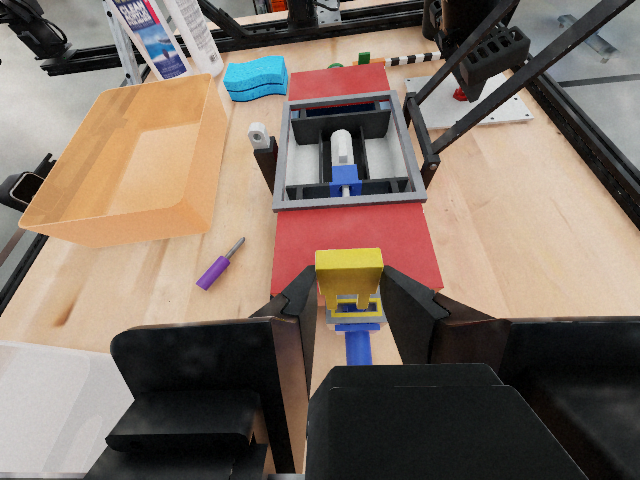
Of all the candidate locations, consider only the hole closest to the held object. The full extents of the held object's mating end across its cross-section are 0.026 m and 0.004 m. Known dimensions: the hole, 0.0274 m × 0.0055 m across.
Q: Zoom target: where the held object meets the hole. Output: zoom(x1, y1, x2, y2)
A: zoom(290, 250, 400, 360)
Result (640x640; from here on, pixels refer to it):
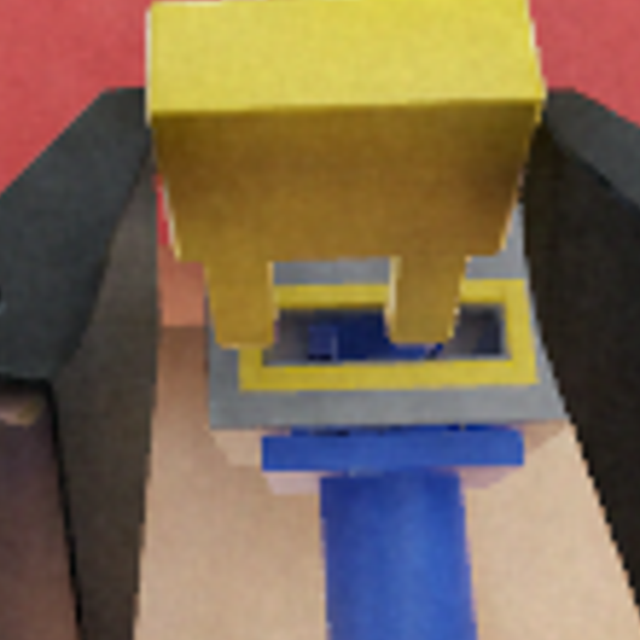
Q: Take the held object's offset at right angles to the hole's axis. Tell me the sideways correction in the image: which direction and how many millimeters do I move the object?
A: Right, 6.2 mm
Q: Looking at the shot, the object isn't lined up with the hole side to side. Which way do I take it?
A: Right
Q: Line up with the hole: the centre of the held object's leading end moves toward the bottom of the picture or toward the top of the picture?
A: up
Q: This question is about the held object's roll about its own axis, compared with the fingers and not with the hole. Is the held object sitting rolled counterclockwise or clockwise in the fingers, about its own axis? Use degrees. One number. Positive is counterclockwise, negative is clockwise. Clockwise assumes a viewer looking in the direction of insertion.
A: -1
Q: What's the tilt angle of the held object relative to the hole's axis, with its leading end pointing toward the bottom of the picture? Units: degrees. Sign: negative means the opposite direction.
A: +11
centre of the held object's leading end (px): (331, 339)
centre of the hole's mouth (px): (383, 334)
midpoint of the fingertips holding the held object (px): (333, 146)
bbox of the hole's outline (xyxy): [262, 302, 511, 367]
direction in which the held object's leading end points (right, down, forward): [0.09, 0.61, 0.78]
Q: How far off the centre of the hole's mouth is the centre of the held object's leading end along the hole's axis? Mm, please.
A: Hard to tell when looking along the axis: roughly 0 to 17 mm. A look from the side would help.
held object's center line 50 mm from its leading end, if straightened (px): (337, 225)
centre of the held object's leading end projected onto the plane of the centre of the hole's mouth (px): (331, 346)
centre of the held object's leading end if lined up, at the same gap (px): (385, 327)
